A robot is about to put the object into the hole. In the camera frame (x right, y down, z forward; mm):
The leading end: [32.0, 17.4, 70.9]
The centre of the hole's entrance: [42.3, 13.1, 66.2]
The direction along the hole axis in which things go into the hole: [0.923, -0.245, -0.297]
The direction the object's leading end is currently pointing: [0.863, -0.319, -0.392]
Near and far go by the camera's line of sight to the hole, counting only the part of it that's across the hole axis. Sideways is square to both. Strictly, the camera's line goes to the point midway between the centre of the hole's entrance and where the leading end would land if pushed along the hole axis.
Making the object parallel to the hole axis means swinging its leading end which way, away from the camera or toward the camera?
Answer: Away
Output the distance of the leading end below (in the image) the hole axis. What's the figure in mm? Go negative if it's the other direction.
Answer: 1.1
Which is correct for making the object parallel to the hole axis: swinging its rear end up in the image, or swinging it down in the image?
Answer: Up
